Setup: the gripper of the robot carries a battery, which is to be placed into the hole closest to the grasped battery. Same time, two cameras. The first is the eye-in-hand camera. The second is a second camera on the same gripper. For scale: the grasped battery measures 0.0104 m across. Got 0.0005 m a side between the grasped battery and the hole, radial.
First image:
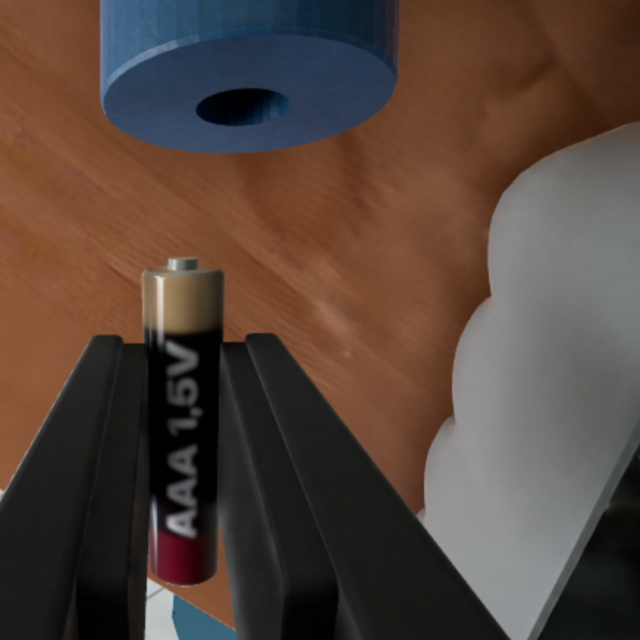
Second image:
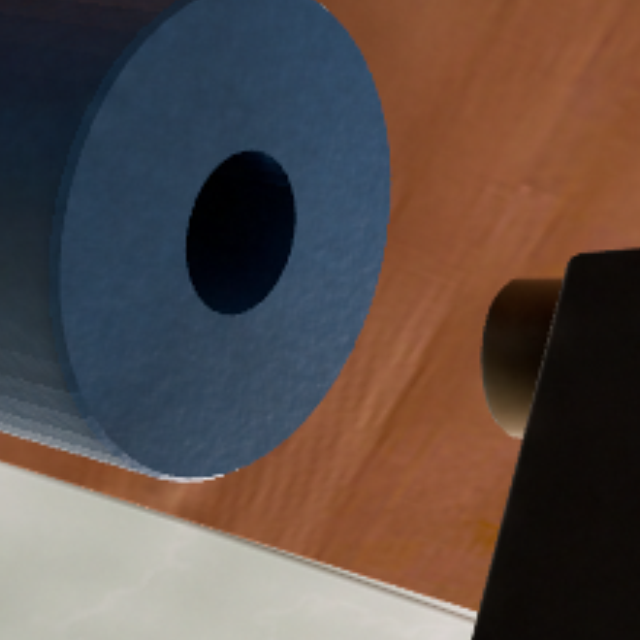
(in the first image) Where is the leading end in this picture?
[183, 258]
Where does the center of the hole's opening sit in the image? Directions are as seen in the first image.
[242, 108]
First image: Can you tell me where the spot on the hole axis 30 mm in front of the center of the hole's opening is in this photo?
[238, 353]
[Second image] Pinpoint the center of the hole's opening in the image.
[242, 232]
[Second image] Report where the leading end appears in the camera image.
[492, 356]
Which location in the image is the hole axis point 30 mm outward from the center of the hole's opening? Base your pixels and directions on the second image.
[626, 313]
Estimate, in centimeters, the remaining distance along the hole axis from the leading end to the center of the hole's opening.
1.82 cm
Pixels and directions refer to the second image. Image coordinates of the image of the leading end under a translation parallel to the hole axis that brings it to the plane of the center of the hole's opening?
[276, 307]
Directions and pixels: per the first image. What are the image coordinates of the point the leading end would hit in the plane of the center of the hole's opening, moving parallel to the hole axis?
[184, 108]
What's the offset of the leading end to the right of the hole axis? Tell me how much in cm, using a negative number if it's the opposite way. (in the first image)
-0.70
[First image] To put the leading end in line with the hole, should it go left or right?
Right
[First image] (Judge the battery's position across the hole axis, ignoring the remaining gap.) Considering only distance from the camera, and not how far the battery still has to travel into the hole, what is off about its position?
It is too close to the camera
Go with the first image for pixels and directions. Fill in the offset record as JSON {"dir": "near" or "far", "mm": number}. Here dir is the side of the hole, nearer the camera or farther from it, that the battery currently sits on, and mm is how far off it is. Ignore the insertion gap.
{"dir": "near", "mm": 0.9}
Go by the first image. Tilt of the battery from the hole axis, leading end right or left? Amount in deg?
0 degrees
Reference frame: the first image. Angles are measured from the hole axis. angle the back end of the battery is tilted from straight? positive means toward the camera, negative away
-13°
